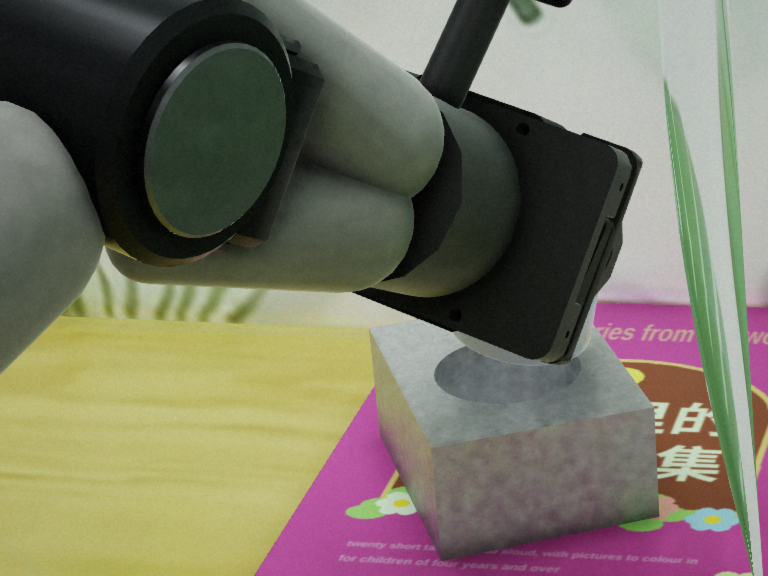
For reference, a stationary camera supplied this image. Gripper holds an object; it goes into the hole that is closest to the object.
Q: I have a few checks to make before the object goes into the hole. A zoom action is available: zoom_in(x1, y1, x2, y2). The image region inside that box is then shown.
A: zoom_in(380, 220, 660, 500)
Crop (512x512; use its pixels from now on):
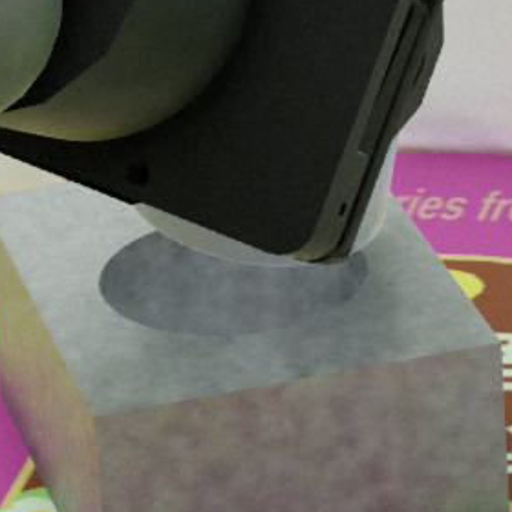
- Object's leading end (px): (252, 200)
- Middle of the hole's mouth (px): (233, 273)
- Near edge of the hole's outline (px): (237, 335)
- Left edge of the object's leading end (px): (121, 185)
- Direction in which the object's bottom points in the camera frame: [-0.12, 0.87, 0.49]
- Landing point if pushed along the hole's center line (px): (256, 257)
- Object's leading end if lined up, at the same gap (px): (228, 216)
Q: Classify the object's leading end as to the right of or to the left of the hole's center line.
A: Right
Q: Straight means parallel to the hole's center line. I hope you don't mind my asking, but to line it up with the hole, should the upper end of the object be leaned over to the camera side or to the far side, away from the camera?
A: Far side
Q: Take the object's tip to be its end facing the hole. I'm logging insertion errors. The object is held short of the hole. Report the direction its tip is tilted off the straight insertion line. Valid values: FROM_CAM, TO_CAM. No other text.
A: FROM_CAM
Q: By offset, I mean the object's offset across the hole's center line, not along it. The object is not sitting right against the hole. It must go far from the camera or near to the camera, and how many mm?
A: Near to the camera, by 6 mm.
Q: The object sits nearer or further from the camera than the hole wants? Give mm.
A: Further, 6 mm.
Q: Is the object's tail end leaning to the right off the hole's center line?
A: Yes
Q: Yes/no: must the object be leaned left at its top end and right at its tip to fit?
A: yes
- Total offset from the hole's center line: 7 mm
